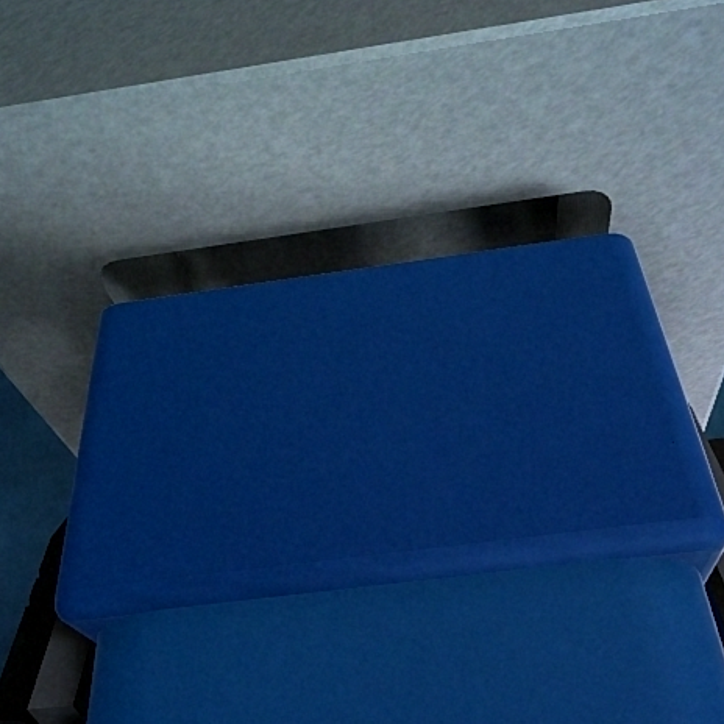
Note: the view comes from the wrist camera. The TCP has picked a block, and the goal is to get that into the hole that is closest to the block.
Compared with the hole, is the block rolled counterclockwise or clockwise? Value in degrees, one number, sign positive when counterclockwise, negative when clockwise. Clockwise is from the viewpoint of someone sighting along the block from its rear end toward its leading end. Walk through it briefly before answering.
Across its leading end, its midline runs from [179, 435] to [609, 379]
Matched to the hole, that would run from [179, 434] to [608, 380]
So it's rolled about 0°
Answer: 0

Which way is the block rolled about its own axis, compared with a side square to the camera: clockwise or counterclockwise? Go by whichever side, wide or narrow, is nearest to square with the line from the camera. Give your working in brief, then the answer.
Across its leading end, its midline runs from [179, 435] to [609, 379]
Square to the camera, that would run from [174, 427] to [606, 388]
So it's rolled about 4° counterclockwise
Answer: counterclockwise

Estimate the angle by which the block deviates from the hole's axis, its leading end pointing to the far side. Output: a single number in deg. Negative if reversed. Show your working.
If it were straight, the block would be seen about 57° from end-on
It's seen about 59° from end-on
Its rear end leans 59 - 57 = 2° to the far side, so its leading end points to the near side
Answer: -2

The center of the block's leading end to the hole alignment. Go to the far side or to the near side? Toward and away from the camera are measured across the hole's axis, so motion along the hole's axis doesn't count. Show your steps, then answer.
Leading end at [389, 408], hole at [380, 377]
Gap along the axis ≈ 8.9 mm
Pushed straight in, it lands at [385, 360]
Its miss has a component of 16.6 px to the near side
Scale that way ≈ 3.71 px/mm
Offset = 16.6 / 3.71 = 4.5 mm
Answer: far side
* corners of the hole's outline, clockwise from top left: [90, 264], [614, 186], [579, 455], [231, 499]
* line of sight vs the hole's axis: 54°
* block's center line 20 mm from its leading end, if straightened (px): [401, 531]
